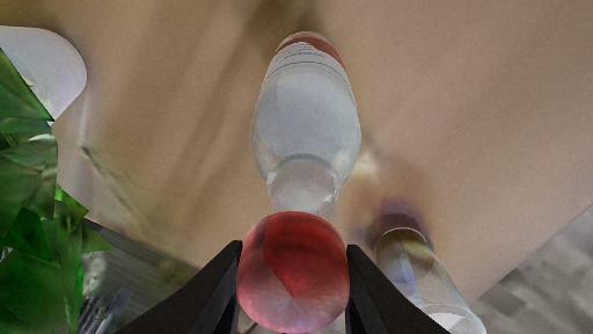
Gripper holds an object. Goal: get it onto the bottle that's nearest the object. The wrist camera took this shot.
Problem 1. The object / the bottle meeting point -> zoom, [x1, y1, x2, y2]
[180, 64, 450, 334]
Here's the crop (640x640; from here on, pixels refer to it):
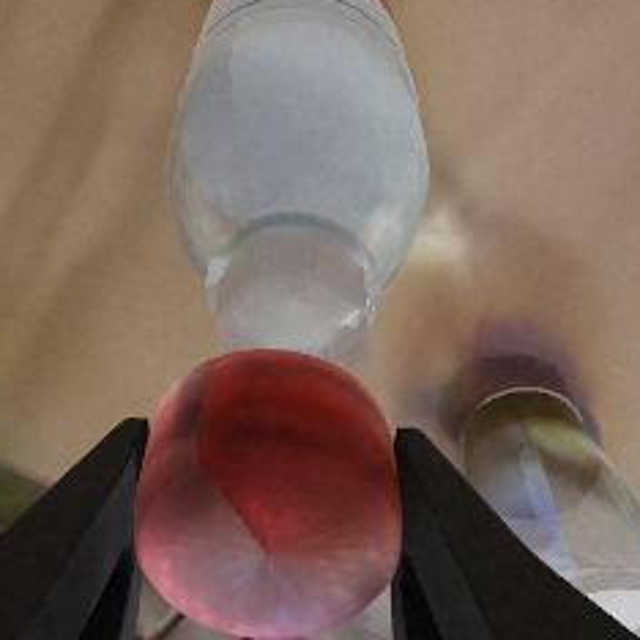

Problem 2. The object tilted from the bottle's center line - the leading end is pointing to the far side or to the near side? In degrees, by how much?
Far side, 1 degree

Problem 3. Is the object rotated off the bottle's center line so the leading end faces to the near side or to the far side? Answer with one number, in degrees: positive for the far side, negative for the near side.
1

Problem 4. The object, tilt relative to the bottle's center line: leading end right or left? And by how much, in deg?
Left, 1 degree

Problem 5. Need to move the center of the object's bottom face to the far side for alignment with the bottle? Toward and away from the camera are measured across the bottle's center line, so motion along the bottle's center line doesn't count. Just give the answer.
Yes

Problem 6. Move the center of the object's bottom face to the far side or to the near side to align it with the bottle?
Far side

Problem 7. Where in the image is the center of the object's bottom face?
x=271, y=450

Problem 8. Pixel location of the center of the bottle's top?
x=292, y=339

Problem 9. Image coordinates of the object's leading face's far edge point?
x=269, y=540

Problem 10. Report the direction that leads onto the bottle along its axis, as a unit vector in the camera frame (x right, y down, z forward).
[0.03, -0.49, 0.87]

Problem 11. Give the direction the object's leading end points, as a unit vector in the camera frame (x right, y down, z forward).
[0.02, -0.48, 0.88]

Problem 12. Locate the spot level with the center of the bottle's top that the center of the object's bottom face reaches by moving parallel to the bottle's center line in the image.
x=277, y=308

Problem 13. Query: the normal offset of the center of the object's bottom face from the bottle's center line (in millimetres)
6.5 mm
